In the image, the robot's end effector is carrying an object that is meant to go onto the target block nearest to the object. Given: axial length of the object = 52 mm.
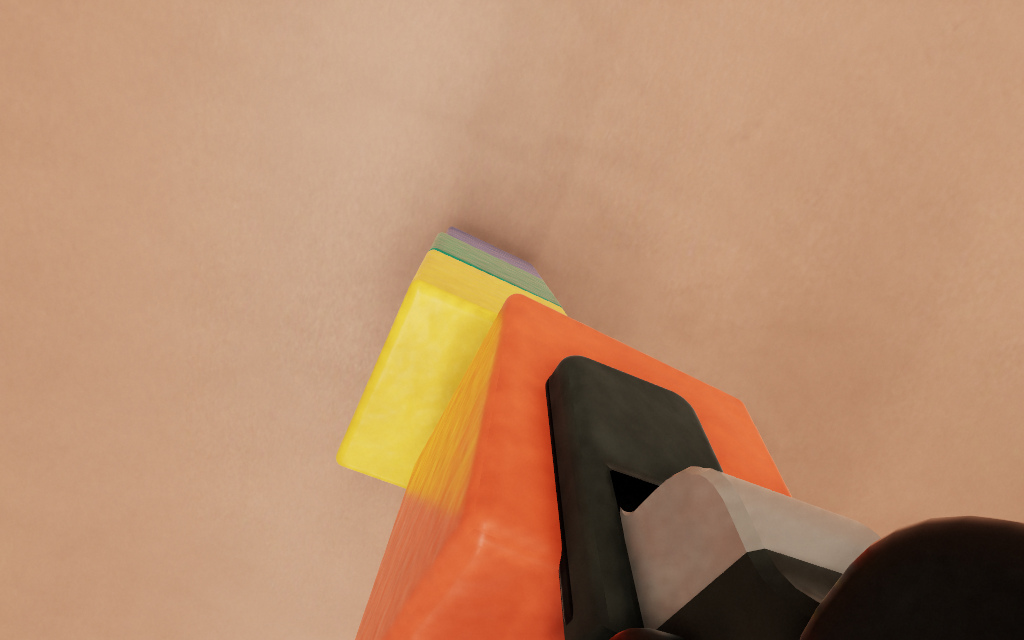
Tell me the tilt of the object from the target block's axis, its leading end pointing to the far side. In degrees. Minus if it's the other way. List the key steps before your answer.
Leading end at [567, 433]
10 mm back along its center line: [568, 468]
If it were straight, that would be at [577, 459]
The difference has a component of 8.6 px to the far side
At about 4.56 px/mm, that's 8.6 / 4.56 = 1.9 mm
Its back end leans asin(1.9 / 10) = 11° that way, so its leading end points to the near side
Answer: -11

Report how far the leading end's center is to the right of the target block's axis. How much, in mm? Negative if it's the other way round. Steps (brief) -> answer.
Leading end at [567, 433], target block at [466, 415]
Gap along the axis ≈ 16.2 mm
Pushed straight on, it lands at [555, 399]
Its miss has a component of 89.7 px right
Scale that way ≈ 4.19 px/mm
Offset = 89.7 / 4.19 = 21.4 mm
Answer: 21.4

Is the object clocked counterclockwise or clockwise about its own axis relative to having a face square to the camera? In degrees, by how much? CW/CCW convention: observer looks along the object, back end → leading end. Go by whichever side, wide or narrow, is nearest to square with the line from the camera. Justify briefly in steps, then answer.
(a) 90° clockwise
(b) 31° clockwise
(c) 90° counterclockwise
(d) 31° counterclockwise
Across its leading end, its midline runs from [458, 384] to [669, 478]
Square to the camera, that would run from [449, 433] to [692, 432]
So it's rolled about 31° clockwise
Answer: b

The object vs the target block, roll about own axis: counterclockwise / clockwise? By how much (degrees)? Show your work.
Across its leading end, its midline runs from [458, 384] to [669, 478]
Matched to the target block, that would run from [457, 385] to [670, 477]
So it's rolled about 1° clockwise
Answer: clockwise, 1°

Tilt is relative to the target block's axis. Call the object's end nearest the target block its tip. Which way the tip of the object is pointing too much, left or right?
It points too much to the right.

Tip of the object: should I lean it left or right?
Left.

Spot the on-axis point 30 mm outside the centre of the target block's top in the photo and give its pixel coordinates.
[466, 491]

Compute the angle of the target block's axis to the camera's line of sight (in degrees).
27°

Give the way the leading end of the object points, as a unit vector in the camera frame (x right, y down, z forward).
[0.08, -0.48, 0.87]

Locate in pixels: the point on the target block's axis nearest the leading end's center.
[466, 451]
